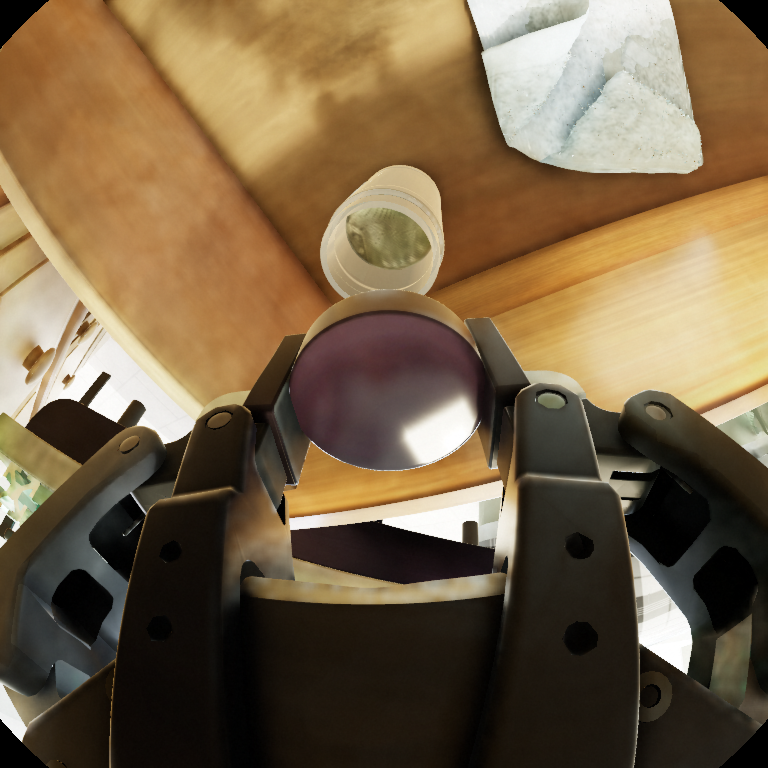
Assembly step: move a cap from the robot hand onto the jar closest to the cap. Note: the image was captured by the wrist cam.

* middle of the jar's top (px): [378, 259]
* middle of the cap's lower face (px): [388, 374]
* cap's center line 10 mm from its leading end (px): [388, 400]
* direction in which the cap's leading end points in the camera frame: [0.02, -0.58, 0.81]
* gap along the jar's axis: 40 mm
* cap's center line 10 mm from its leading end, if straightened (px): [384, 404]
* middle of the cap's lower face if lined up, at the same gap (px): [355, 327]
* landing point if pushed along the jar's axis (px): [401, 296]
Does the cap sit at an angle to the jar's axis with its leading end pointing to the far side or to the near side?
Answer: far side
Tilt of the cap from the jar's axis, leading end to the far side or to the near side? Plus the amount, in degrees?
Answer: 7.8° to the far side
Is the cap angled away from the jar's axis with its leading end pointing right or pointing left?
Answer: left
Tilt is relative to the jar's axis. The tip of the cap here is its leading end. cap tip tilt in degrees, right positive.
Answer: -4.2
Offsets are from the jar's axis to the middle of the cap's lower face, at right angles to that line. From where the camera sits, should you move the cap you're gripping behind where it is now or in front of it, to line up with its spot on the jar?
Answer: In front
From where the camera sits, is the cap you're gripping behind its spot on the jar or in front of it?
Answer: Behind
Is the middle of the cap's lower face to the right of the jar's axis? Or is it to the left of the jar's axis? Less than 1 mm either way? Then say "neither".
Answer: right
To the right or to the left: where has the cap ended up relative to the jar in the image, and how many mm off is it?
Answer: To the right, 10 mm
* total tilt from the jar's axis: 8.8°
